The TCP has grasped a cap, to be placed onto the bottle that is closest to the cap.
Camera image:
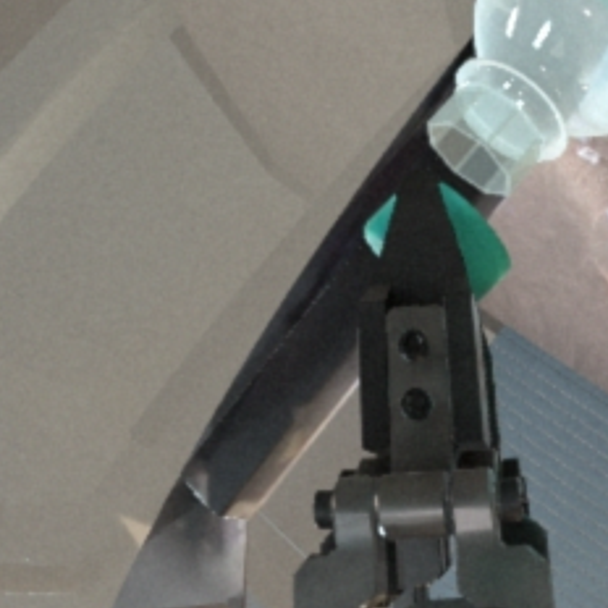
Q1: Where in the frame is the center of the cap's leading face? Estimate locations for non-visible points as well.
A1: [462, 223]
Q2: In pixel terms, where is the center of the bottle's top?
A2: [468, 159]
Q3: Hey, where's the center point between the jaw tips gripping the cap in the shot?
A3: [430, 203]
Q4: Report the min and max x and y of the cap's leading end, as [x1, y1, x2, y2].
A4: [414, 173, 512, 271]
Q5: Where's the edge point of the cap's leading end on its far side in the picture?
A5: [450, 235]
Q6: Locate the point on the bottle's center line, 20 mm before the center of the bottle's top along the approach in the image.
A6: [413, 223]
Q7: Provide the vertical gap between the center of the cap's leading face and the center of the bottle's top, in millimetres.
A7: 11.7 mm
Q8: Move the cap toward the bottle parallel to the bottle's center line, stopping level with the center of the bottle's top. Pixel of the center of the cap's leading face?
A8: [492, 186]
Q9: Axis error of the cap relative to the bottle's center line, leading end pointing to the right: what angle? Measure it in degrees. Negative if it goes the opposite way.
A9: 4.9
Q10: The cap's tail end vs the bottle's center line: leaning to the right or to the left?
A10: left
